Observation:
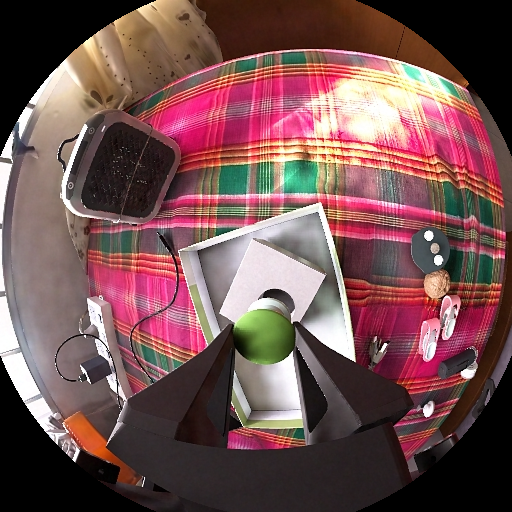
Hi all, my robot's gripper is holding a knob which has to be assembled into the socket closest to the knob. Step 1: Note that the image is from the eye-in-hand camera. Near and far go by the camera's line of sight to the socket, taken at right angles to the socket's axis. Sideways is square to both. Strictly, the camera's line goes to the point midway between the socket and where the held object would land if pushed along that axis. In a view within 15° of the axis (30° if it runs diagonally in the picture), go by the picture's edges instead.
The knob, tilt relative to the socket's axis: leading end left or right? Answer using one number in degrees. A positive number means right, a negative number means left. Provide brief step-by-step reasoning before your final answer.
Leading end at (268, 318)
30 mm back along its center line: (263, 339)
If it were straight, that would be at (256, 337)
The difference has a component of 6.8 px right
At about 1.82 px/mm, that's 6.8 / 1.82 = 3.7 mm
Its back end leans asin(3.7 / 30) = 7° that way, so its leading end points left
Answer: -7
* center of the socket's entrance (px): (275, 307)
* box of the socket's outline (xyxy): [256, 288, 294, 325]
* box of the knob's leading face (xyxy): [246, 297, 291, 338]
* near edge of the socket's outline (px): (285, 291)
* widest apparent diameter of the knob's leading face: 45 px
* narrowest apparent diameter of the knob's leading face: 40 px
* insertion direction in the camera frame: [0.28, -0.05, 0.96]
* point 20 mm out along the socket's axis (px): (270, 315)
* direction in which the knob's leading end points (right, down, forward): [0.15, -0.07, 0.99]
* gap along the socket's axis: 31.5 mm
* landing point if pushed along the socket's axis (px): (276, 305)
